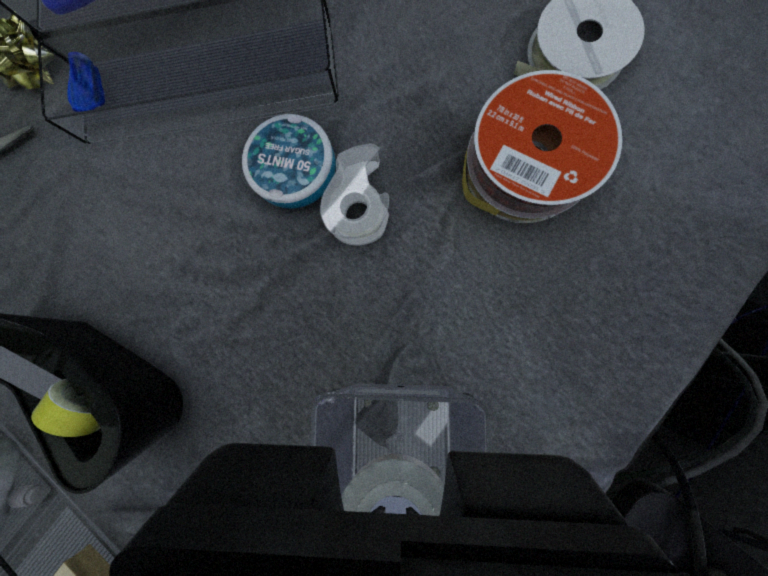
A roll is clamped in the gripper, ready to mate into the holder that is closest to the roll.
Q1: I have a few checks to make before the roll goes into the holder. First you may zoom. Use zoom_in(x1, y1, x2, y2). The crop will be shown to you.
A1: zoom_in(240, 276, 540, 576)
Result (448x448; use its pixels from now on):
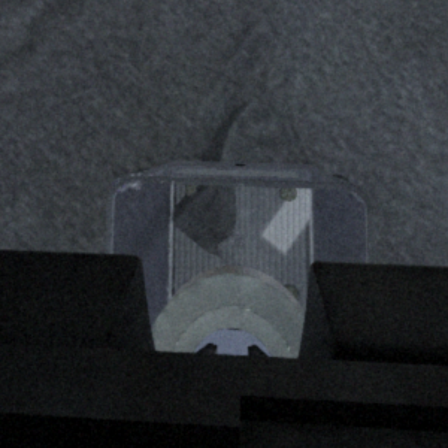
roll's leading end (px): (234, 360)
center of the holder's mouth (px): (236, 321)
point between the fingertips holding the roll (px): (233, 358)
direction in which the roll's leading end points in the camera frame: [0.08, 0.37, 0.92]
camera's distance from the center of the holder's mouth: 19.5 cm
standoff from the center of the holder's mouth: 20.8 mm
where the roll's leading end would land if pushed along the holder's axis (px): (236, 322)

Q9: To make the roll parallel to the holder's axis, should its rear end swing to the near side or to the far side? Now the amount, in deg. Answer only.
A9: far side, 16 degrees
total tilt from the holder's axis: 16 degrees
